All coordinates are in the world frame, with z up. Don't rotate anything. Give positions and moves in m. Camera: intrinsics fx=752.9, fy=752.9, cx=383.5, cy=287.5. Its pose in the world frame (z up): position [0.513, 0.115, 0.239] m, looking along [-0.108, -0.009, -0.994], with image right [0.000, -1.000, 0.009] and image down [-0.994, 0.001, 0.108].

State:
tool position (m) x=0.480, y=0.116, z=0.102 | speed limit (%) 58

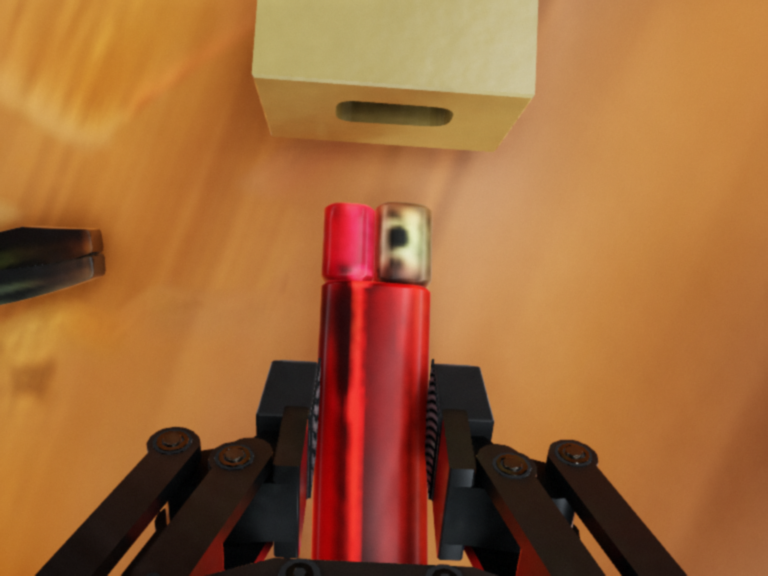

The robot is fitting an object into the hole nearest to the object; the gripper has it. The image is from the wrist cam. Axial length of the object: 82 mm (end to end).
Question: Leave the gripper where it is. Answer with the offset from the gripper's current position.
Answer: x=0.000, y=0.000, z=0.000
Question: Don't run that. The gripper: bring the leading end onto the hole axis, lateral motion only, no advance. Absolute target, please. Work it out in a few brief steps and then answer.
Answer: Now at x=0.480, y=0.116, z=0.102
Move by x=0.000, y=-0.002, z=0.002
x: 0.480 + 0.000 = 0.480
y: 0.116 - 0.002 = 0.114
z: 0.102 + 0.002 = 0.104
So: x=0.480, y=0.114, z=0.104
